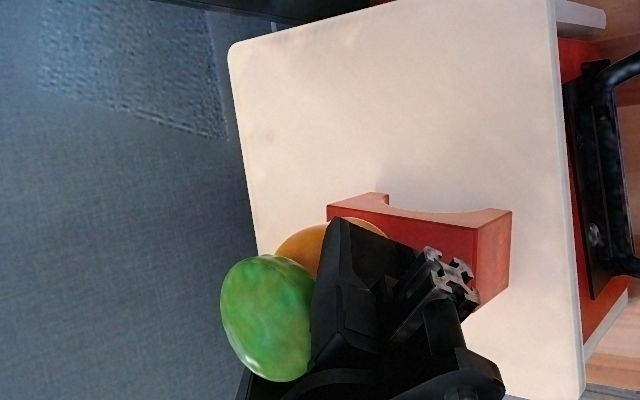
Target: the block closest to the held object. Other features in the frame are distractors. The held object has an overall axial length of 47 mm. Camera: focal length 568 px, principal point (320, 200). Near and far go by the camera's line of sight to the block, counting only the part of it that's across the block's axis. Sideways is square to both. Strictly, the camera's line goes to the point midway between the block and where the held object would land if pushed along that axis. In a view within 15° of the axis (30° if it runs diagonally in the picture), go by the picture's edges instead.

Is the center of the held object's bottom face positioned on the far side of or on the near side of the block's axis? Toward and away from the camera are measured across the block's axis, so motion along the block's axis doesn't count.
near side

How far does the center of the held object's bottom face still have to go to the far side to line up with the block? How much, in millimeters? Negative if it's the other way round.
2.9

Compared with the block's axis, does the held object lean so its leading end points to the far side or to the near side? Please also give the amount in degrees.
3.5° to the far side

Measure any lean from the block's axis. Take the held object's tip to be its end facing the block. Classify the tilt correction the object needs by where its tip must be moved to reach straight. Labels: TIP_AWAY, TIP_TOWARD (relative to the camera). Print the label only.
TIP_TOWARD

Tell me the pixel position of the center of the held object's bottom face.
(354, 274)

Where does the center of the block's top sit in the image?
(393, 255)

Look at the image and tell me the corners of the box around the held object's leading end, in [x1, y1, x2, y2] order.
[307, 216, 408, 332]

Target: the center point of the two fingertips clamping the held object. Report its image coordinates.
(325, 288)

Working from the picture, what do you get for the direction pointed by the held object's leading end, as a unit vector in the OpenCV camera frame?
[0.58, -0.17, 0.79]

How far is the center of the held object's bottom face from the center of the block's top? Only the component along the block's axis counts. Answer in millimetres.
26.6 mm

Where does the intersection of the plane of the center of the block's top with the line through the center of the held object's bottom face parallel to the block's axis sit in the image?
(399, 253)

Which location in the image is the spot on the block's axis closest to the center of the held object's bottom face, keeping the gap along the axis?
(347, 277)
